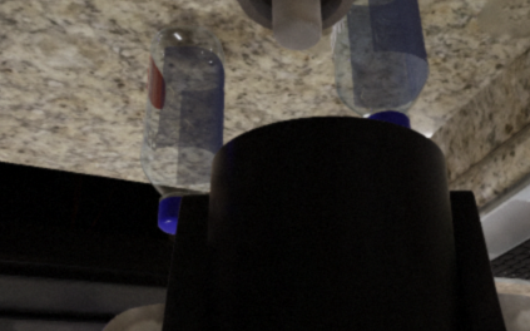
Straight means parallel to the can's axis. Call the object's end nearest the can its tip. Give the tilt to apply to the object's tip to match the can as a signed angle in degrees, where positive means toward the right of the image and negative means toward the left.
-2°
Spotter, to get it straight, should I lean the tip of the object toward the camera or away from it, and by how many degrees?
Away from the camera, 4°
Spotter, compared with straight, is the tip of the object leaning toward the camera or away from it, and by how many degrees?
Toward the camera, 4°
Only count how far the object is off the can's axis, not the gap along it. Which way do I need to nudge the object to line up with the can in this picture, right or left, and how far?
Left, 5.8 mm
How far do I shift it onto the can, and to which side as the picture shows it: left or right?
5.8 mm to the left
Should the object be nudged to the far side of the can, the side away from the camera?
No
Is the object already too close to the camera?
No
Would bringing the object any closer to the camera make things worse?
No
